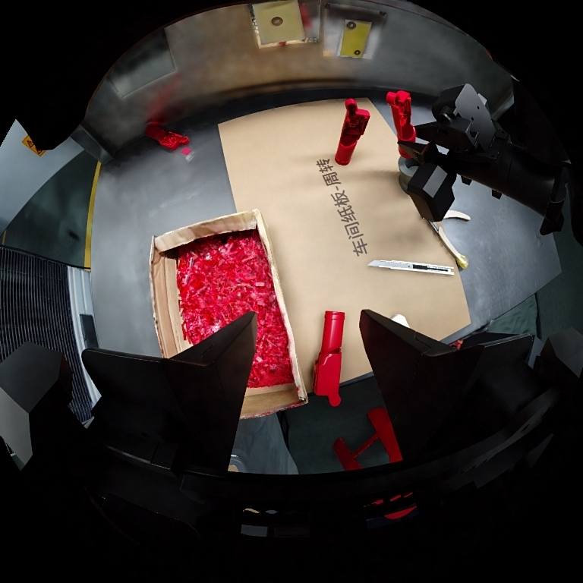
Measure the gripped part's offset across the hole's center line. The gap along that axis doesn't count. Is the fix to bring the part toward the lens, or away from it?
Toward the lens, 12 mm.
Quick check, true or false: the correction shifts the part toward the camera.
True
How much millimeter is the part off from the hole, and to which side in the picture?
7 mm to the left
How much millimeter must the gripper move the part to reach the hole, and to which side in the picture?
7 mm to the right
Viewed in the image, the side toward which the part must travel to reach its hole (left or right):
Right
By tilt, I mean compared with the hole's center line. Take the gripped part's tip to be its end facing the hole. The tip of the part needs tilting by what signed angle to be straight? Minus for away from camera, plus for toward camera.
+4°
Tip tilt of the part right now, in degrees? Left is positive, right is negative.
+5°
